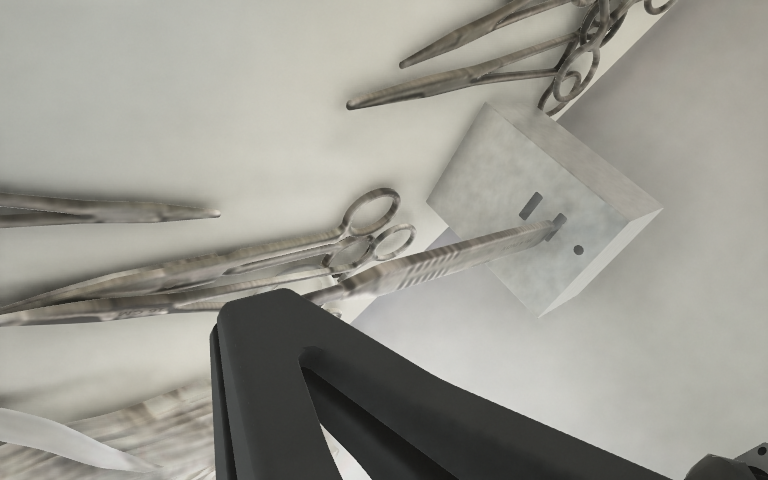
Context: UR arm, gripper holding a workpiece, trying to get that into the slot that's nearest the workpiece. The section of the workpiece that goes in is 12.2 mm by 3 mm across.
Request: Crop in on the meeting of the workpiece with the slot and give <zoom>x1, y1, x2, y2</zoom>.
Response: <zoom>460, 160, 580, 280</zoom>
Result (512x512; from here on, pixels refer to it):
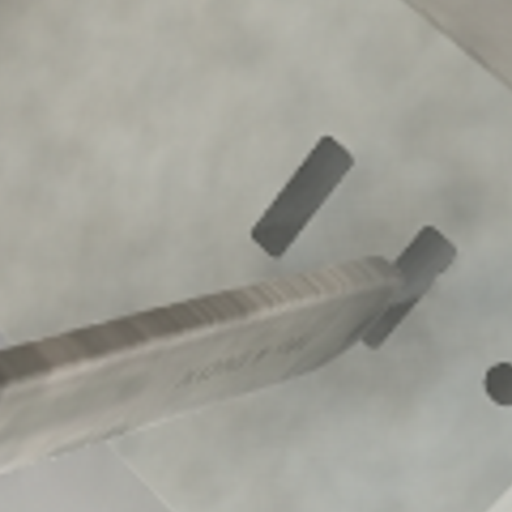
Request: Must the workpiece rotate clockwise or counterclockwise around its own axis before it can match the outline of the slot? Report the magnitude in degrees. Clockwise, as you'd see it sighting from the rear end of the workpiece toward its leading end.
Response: 0°
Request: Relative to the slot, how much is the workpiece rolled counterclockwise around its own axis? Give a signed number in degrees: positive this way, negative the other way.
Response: 0
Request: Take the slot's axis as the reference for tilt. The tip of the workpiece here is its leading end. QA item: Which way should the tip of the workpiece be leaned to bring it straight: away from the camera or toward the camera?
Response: The tip should be leaned 5° toward the camera.
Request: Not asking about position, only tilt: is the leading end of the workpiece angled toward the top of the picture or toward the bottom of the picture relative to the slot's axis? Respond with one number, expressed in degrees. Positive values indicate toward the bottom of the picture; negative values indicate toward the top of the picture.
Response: 1
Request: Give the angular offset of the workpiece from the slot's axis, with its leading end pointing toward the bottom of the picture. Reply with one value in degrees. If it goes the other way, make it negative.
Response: 1
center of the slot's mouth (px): [400, 288]
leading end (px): [370, 306]
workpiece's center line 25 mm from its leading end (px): [246, 341]
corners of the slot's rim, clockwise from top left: [427, 222], [460, 251], [374, 352], [343, 324]
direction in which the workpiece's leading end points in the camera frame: [0.66, -0.13, 0.74]
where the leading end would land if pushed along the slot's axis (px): [408, 292]
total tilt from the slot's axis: 5°
